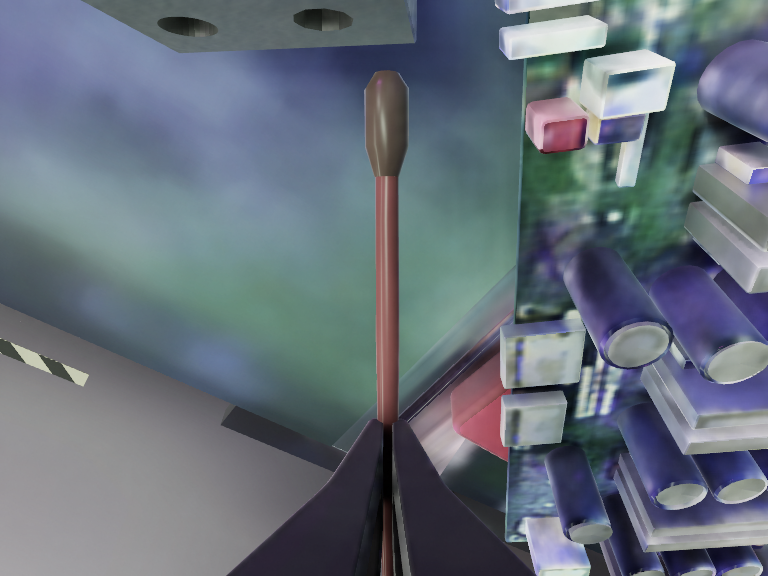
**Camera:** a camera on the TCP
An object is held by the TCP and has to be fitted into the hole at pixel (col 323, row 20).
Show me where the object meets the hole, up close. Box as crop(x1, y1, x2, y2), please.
crop(230, 0, 510, 280)
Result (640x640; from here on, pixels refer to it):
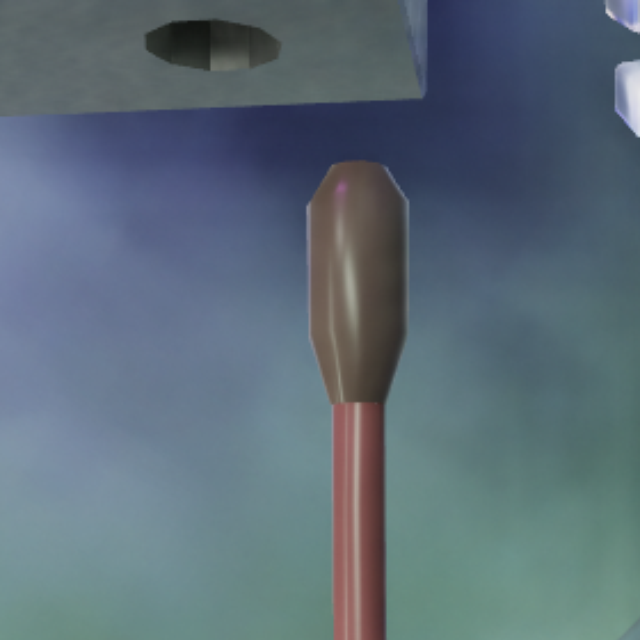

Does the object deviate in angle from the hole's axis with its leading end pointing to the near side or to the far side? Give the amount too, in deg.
0 deg

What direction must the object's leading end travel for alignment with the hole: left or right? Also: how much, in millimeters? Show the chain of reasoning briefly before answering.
Leading end at [357, 168], hole at [213, 46]
Gap along the axis ≈ 10.4 mm
Pushed straight in, it lands at [357, 38]
Its miss has a component of 144.7 px right
Scale that way ≈ 11.65 px/mm
Offset = 144.7 / 11.65 = 12.4 mm
=> left, 12.4 mm

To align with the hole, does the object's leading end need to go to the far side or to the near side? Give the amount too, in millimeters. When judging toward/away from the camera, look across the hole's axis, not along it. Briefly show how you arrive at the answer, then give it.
Leading end at [357, 168], hole at [213, 46]
Gap along the axis ≈ 10.4 mm
Pushed straight in, it lands at [357, 38]
Its miss has a component of 11.3 px to the near side
Scale that way ≈ 4.3 px/mm
Offset = 11.3 / 4.3 = 2.6 mm
=> far side, 2.6 mm

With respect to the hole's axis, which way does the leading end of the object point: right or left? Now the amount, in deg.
0 deg
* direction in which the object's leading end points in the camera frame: [-0.01, -0.98, -0.17]
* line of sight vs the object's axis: 76 deg
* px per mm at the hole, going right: 11.6
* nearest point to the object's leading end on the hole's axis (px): [215, 173]
